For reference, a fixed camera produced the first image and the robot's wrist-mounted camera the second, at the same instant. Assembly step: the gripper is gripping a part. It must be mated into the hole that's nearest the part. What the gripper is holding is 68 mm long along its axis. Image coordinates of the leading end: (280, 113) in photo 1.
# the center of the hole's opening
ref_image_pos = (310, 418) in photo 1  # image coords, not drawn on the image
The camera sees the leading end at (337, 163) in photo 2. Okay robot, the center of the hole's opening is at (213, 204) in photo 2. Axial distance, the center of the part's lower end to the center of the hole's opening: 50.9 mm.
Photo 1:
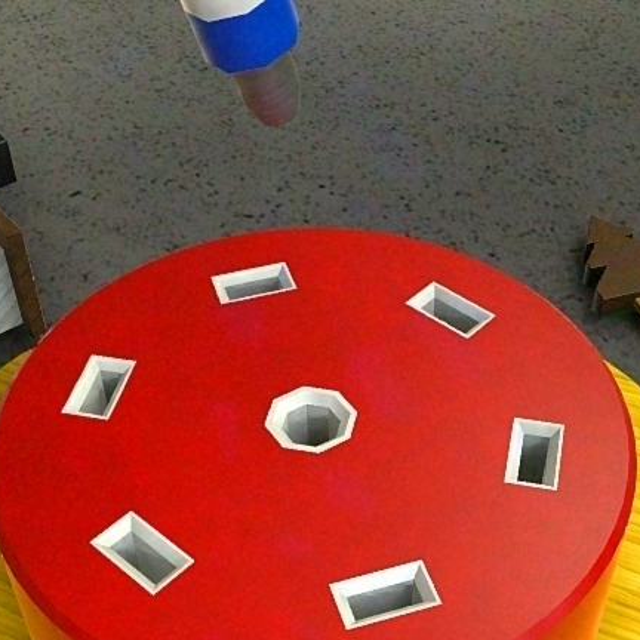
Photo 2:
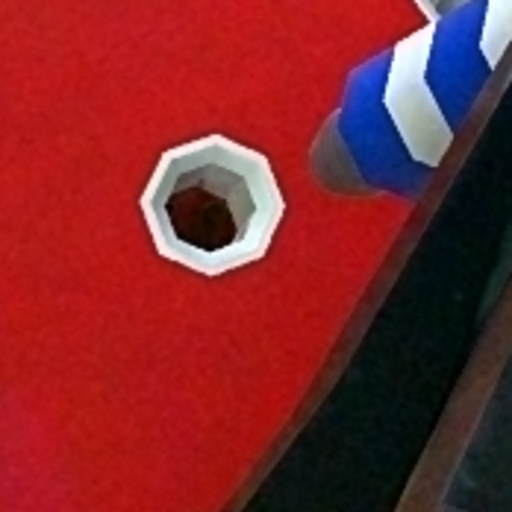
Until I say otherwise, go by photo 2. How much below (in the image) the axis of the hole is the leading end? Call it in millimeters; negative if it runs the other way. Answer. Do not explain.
8.1
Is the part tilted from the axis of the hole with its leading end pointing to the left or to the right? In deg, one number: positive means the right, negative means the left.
-16
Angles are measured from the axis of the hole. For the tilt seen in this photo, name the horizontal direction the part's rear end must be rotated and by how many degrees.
Left, 16°
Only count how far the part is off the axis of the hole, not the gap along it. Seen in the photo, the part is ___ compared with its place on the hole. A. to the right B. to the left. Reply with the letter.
A
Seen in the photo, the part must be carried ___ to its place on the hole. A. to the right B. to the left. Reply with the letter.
B
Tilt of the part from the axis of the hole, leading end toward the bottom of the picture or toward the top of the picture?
Down
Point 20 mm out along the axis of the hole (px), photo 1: (307, 325)
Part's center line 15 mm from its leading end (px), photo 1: (243, 17)
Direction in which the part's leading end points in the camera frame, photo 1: [0.27, 0.59, 0.76]
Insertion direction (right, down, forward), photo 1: [0.01, 0.69, 0.73]
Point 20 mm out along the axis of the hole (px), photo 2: (250, 157)
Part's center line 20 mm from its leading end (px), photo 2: (461, 96)
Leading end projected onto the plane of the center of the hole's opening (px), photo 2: (226, 282)
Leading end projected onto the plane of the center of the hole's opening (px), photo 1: (293, 384)
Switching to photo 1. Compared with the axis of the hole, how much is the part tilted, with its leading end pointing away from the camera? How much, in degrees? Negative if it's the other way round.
5
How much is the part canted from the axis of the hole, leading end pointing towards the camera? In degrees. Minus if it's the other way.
-5
